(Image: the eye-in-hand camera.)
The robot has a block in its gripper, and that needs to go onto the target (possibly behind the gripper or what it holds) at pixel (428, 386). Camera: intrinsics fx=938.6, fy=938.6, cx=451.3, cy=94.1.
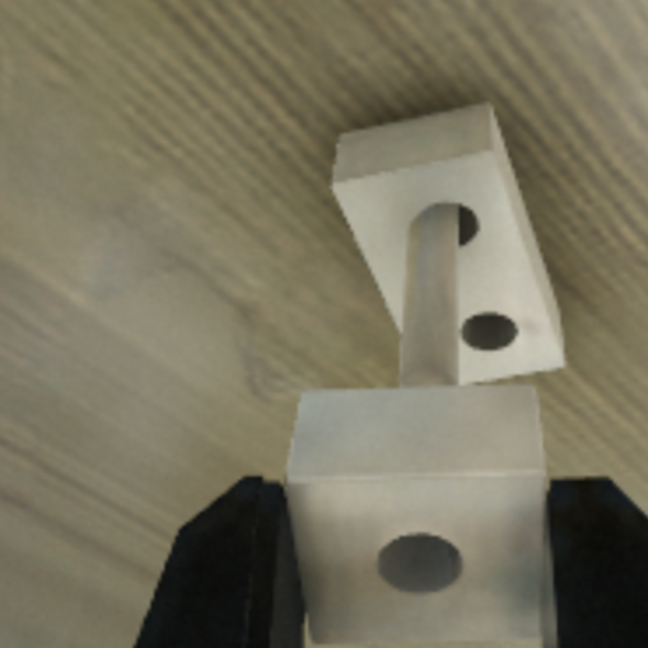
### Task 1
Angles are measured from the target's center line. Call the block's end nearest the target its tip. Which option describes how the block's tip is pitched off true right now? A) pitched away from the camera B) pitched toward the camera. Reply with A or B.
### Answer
A

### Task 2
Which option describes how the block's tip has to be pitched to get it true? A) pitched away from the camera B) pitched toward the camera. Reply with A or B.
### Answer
B

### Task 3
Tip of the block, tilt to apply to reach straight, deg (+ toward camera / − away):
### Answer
11°

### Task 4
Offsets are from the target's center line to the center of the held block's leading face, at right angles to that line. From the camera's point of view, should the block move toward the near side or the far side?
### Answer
Toward the far side.
